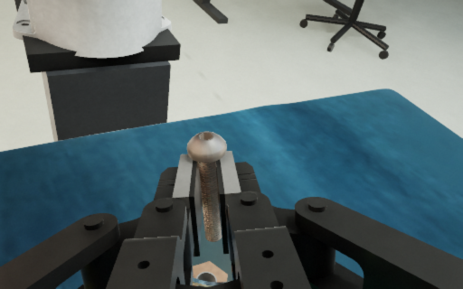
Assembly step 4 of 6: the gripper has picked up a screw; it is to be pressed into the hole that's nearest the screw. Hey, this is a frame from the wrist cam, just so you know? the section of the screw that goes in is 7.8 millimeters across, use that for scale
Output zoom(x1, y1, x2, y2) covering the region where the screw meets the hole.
zoom(160, 159, 290, 289)
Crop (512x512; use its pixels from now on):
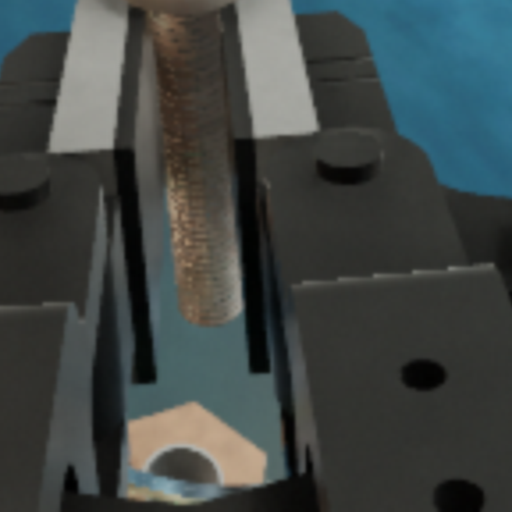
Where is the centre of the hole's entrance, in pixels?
(182, 481)
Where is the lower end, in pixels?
(212, 306)
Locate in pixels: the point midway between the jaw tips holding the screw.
(190, 93)
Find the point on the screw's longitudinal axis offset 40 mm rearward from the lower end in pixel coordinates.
(190, 33)
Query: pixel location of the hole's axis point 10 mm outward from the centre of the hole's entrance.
(192, 437)
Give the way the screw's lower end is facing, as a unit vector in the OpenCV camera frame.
[0.03, 0.82, 0.58]
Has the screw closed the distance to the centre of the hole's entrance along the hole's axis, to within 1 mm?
no
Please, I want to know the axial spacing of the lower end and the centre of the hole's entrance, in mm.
30 mm
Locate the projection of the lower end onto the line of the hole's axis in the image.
(214, 341)
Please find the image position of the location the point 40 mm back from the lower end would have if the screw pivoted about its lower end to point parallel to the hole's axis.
(266, 58)
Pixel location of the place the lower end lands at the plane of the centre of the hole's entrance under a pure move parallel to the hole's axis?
(181, 446)
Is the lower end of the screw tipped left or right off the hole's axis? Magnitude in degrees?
right, 11°
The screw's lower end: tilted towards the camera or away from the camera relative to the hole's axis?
towards
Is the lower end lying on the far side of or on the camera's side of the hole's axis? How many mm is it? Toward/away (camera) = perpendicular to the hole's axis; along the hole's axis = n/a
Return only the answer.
far side, 5 mm
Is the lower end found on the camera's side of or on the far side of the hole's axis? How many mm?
far side, 5 mm
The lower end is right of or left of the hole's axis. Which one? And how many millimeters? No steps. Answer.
left, 1 mm
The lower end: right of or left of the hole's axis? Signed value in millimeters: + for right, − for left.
-1
